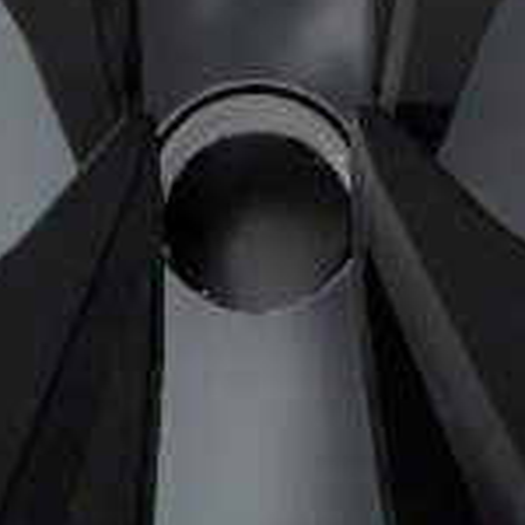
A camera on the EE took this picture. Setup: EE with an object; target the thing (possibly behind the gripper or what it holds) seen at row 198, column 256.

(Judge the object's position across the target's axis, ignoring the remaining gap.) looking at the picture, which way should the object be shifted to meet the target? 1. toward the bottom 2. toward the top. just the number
2
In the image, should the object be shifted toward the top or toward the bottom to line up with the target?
Toward the top
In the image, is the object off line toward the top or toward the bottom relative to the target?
Toward the bottom
